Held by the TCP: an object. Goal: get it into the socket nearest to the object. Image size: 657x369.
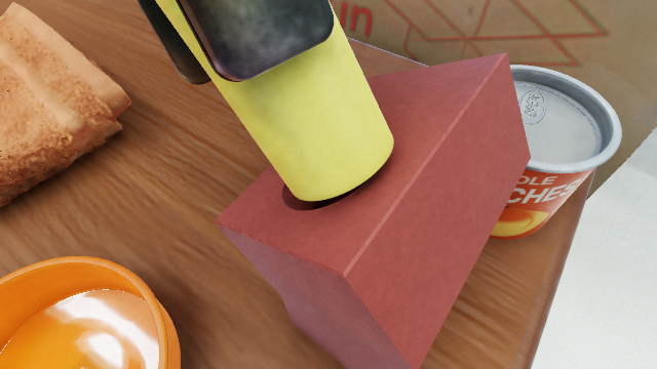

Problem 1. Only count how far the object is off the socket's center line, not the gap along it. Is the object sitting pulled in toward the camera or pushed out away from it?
Pulled in toward the camera, 4.8 mm.

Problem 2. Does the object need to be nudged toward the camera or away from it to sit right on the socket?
Away from it

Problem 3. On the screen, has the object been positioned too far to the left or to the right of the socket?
It has been positioned too far to the right.
